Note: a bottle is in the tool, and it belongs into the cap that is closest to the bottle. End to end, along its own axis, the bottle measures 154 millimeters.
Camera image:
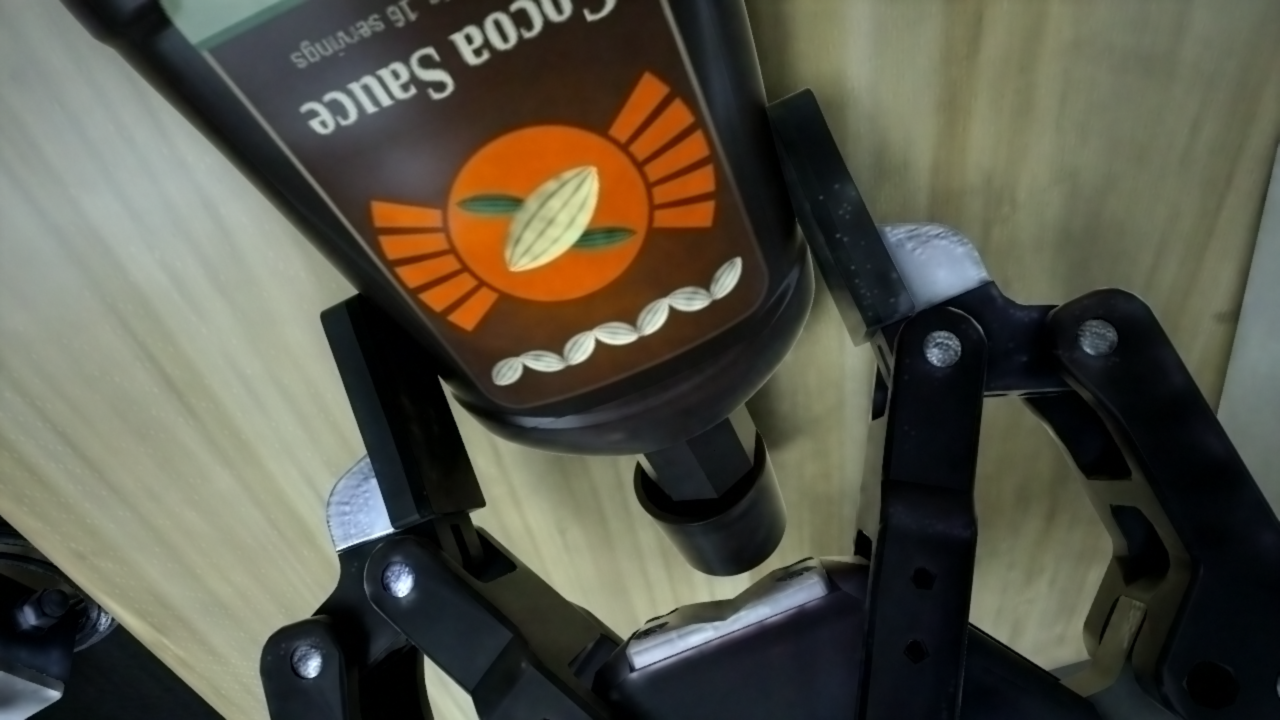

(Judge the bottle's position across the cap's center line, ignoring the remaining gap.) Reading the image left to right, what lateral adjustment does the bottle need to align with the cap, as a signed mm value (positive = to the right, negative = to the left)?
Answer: -2 mm

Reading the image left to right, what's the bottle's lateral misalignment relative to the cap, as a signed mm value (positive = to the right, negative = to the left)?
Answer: +2 mm

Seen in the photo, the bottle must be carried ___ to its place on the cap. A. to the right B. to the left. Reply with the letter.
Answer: B

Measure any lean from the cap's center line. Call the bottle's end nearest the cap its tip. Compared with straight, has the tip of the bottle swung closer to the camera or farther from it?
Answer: farther
